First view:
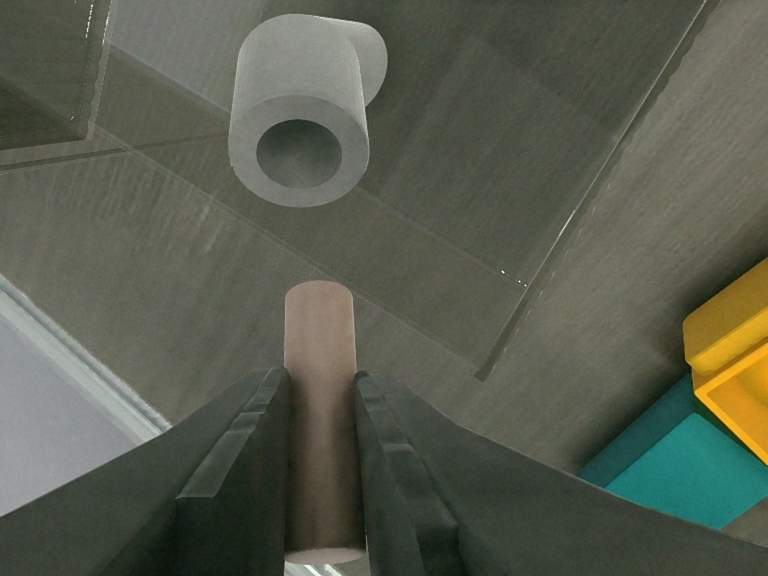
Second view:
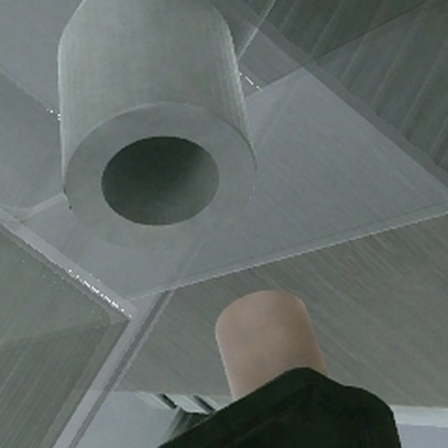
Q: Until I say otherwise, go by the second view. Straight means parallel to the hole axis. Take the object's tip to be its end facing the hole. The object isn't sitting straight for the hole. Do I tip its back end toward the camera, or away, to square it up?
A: Toward
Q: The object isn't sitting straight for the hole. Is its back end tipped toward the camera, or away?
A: Away
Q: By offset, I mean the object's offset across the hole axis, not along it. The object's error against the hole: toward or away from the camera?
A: Away
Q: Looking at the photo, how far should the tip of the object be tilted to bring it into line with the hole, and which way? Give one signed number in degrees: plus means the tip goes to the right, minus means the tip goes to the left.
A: 6°
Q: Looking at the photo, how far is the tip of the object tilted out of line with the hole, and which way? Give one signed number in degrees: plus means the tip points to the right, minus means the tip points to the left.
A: -6°
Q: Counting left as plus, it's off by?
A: -10.7 mm
